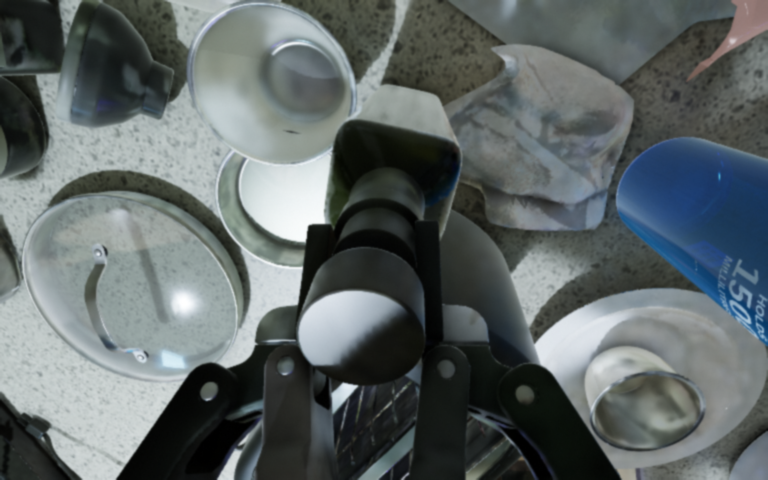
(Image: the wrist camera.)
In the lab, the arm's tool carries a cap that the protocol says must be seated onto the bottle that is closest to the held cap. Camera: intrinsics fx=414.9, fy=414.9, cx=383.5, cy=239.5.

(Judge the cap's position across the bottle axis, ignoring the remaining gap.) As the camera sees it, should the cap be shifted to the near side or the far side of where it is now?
the near side

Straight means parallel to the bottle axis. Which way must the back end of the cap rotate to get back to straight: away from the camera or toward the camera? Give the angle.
Toward the camera, 4°
